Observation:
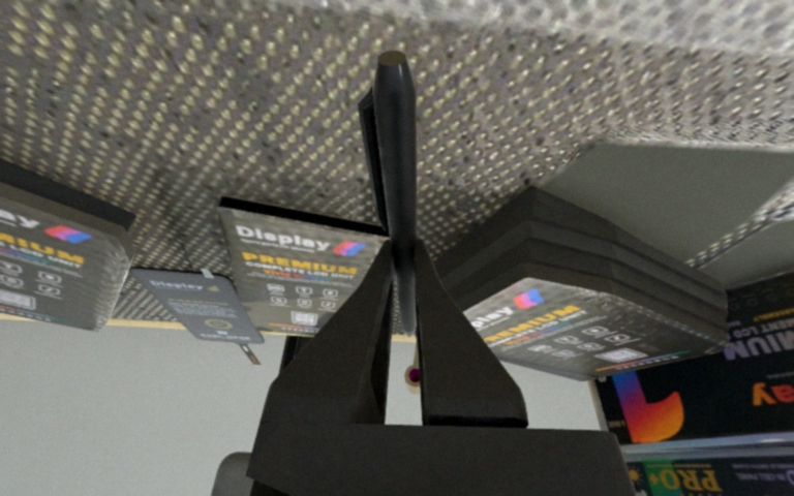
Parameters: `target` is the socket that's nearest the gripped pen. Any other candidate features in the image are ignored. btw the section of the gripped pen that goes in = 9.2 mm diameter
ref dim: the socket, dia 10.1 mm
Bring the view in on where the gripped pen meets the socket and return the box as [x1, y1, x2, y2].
[350, 280, 460, 390]
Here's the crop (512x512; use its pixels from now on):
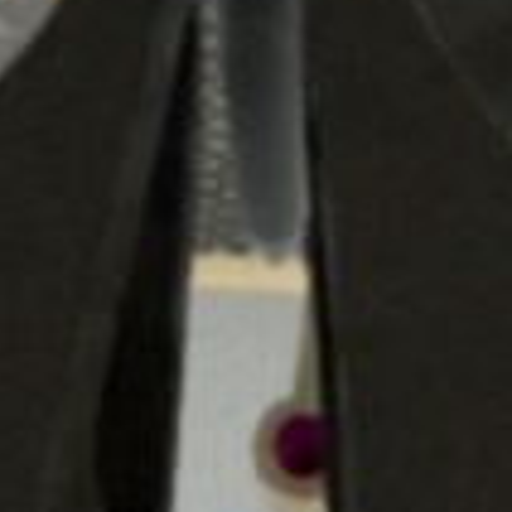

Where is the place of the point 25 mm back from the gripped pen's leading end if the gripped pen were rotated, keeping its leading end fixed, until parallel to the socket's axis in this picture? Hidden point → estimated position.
(269, 192)

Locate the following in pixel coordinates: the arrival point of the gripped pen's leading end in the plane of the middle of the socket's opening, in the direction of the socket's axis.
(292, 432)

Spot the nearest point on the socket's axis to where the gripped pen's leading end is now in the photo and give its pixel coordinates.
(292, 279)

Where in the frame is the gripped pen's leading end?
(275, 263)

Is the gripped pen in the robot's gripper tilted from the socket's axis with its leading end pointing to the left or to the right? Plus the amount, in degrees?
left, 1 degree

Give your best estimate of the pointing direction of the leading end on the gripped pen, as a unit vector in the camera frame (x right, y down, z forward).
[0.05, 0.54, 0.84]

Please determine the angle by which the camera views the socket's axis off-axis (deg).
14 degrees

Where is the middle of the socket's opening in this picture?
(304, 445)

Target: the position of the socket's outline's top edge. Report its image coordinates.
(303, 416)

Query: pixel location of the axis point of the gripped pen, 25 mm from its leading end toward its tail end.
(271, 195)

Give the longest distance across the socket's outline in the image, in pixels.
58 px

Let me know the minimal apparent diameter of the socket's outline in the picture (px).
55 px
